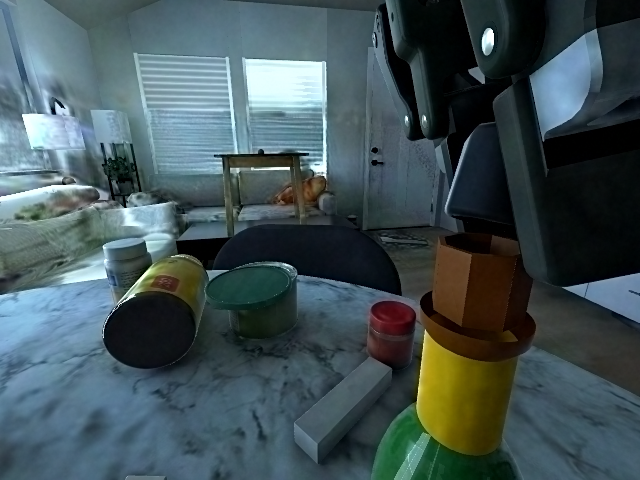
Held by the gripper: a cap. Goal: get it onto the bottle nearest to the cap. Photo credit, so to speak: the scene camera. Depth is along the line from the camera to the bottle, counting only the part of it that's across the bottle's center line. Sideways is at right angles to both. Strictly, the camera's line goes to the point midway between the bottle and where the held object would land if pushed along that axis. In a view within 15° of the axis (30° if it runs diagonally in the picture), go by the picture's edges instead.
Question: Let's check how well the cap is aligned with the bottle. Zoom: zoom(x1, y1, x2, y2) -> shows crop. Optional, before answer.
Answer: zoom(400, 100, 640, 340)
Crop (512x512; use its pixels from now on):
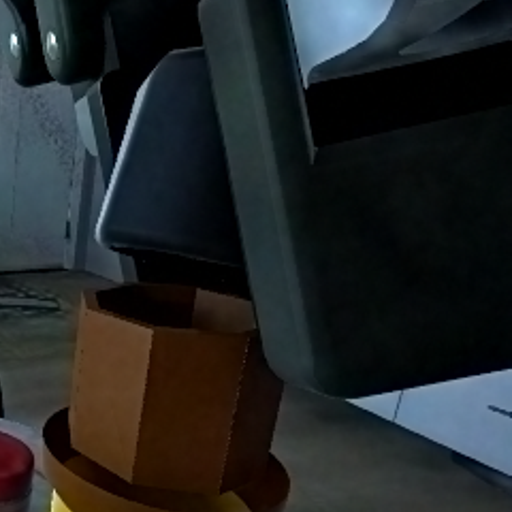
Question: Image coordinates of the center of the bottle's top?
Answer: (179, 305)
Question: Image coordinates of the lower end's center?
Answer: (212, 271)
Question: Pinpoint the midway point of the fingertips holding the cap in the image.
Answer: (300, 345)
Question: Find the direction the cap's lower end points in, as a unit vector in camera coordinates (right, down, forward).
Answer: [-0.25, 0.96, 0.11]
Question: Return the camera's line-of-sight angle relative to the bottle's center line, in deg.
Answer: 75°
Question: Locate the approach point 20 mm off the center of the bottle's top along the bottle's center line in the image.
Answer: (207, 127)
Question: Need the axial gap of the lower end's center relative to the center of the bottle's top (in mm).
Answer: 4 mm
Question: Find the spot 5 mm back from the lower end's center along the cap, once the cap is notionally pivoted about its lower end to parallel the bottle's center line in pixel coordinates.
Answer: (220, 227)
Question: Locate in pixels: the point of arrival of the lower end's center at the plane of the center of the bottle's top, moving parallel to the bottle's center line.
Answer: (206, 306)
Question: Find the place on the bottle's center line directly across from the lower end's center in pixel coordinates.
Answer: (184, 270)
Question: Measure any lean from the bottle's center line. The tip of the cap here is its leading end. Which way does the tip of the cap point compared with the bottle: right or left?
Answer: Left
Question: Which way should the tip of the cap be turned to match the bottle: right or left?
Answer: Right
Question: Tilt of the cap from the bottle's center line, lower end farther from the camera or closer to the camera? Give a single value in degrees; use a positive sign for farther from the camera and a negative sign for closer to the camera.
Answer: -16
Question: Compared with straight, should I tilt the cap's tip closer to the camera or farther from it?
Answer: Farther from the camera.
